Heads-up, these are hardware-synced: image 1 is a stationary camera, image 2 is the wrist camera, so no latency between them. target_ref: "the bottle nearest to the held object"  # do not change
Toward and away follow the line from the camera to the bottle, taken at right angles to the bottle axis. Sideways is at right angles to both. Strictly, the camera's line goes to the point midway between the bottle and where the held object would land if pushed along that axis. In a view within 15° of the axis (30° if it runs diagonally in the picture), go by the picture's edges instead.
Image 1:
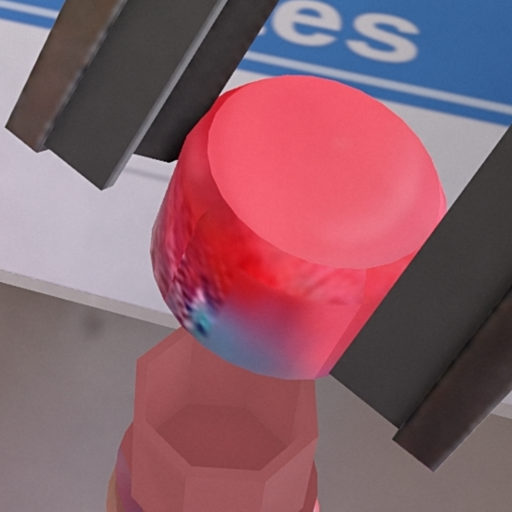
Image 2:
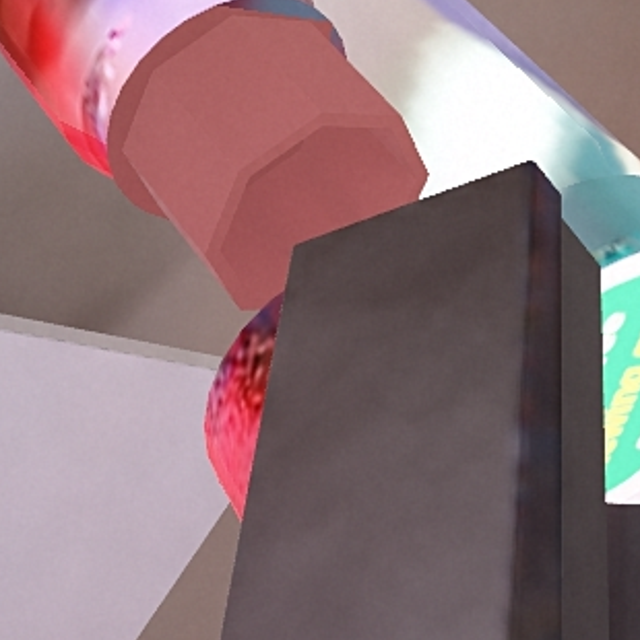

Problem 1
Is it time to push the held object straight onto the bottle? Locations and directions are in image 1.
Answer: No. Tilt the held object's rear end 11 degrees left and 3 degrees farther from the camera, pivoting on its leading end. Shift the held object 3.5 mm left and 6.2 mm closer to the camera. Then guide it straight on.
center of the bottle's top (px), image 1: (225, 396)
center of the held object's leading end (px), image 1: (272, 266)
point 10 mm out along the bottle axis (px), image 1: (230, 349)
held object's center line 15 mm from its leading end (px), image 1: (311, 190)
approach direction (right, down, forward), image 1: [0.02, 0.74, 0.68]
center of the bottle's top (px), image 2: (320, 213)
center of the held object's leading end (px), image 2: (363, 388)
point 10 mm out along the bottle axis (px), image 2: (375, 276)
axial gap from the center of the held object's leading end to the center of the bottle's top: 18.5 mm
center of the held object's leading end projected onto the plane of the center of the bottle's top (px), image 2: (262, 264)
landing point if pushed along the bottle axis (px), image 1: (258, 359)

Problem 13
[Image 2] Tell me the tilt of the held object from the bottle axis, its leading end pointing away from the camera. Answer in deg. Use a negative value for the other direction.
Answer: 11

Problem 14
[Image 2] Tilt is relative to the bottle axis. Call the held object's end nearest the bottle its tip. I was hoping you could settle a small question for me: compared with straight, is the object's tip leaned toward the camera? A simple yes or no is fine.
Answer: No
